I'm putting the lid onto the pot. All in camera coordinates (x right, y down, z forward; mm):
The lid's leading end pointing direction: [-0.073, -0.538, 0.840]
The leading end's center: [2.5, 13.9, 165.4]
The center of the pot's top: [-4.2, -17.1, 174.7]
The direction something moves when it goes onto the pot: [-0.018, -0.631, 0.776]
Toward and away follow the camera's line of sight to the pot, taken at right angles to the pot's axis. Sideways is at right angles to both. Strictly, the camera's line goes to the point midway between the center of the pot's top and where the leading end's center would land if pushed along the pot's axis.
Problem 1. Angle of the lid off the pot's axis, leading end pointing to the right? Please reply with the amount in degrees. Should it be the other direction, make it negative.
-3
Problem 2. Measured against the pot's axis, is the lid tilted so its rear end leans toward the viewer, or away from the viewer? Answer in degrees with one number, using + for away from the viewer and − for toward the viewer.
-6
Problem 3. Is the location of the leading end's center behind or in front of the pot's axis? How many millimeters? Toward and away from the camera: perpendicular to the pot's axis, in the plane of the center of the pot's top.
18.3 mm behind
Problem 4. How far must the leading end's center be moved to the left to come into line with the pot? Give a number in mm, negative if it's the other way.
5.9
